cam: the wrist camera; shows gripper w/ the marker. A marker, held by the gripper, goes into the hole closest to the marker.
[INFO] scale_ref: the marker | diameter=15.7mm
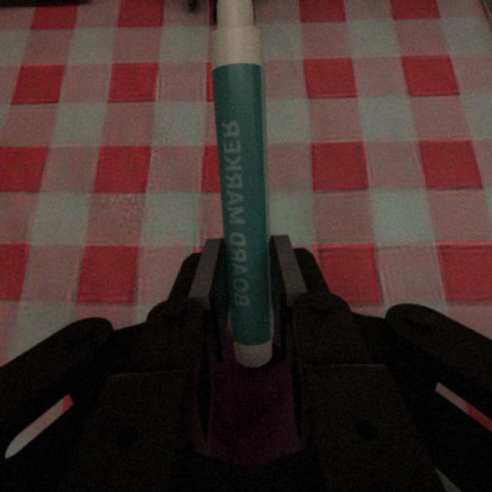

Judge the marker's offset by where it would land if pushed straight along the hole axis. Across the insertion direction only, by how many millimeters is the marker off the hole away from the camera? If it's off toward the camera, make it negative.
-4.9 mm
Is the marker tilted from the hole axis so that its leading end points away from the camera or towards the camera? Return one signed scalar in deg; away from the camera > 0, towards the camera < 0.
1
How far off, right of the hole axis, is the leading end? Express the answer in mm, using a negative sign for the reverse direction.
-2.7
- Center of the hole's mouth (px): [260, 354]
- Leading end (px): [253, 357]
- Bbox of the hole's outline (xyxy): [237, 341, 284, 368]
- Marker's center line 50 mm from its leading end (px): [246, 226]
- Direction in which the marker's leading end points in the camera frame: [0.05, 0.97, 0.25]
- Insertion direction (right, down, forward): [0.05, 0.97, 0.23]
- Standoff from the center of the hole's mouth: 2.0 mm
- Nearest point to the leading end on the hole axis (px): [260, 349]
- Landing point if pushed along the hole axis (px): [253, 361]
